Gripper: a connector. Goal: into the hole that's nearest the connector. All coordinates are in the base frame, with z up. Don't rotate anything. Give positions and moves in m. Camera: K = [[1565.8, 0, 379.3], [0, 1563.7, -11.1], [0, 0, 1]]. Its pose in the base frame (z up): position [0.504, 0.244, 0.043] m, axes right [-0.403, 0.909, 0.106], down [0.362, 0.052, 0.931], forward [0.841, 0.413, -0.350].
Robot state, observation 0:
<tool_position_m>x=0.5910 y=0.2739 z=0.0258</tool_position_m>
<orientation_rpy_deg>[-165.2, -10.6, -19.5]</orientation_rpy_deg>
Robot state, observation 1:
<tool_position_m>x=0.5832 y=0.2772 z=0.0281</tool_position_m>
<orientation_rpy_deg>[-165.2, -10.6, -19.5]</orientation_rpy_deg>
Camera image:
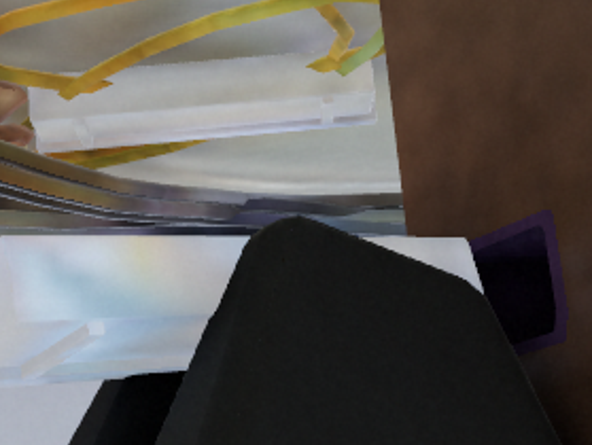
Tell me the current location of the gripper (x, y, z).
x=0.5832 y=0.2772 z=0.0281
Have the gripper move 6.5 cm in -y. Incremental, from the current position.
x=0.0000 y=-0.0650 z=0.0000
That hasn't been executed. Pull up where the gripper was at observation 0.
x=0.5910 y=0.2739 z=0.0258
